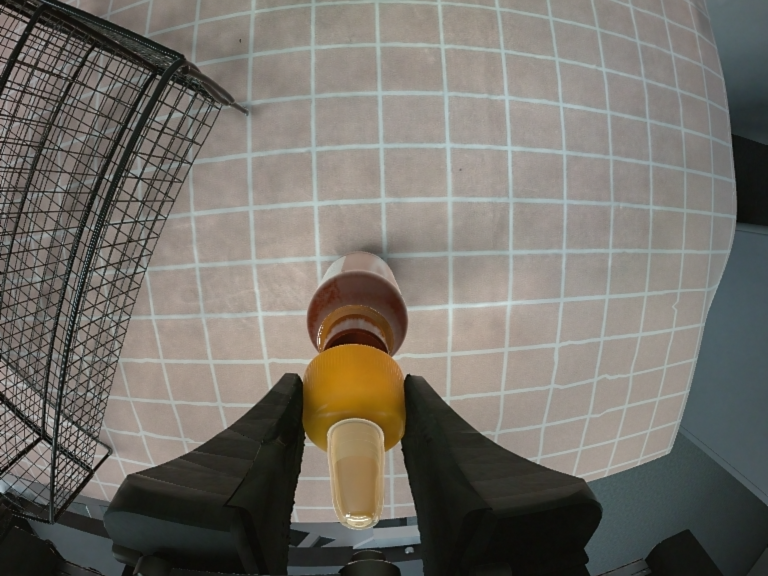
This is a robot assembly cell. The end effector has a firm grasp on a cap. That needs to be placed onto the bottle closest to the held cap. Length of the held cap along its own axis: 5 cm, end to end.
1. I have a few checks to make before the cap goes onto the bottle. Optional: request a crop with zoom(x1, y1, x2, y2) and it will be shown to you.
zoom(200, 306, 470, 576)
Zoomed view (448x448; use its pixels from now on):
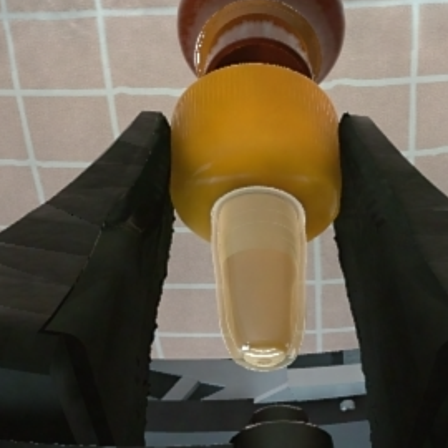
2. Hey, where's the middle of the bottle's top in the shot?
(258, 89)
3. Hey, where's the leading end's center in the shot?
(254, 128)
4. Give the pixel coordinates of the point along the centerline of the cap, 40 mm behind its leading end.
(256, 307)
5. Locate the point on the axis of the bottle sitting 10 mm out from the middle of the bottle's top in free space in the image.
(257, 109)
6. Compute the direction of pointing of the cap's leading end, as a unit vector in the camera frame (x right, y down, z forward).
[-0.06, -0.47, 0.88]
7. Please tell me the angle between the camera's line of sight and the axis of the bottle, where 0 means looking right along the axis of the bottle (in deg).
23 degrees
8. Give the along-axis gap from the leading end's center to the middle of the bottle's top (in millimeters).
18.6 mm
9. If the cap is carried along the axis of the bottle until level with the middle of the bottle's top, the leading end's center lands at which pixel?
(256, 90)
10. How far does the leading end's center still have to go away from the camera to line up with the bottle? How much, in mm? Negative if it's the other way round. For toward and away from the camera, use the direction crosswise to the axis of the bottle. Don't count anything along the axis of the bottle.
-0.2
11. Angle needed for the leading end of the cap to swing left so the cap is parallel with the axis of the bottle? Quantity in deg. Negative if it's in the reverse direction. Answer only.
-2
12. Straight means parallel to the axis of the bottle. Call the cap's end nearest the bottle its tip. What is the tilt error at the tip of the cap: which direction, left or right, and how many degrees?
Left, 2°
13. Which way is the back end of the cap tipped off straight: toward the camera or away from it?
The back end is tipped away from the camera.
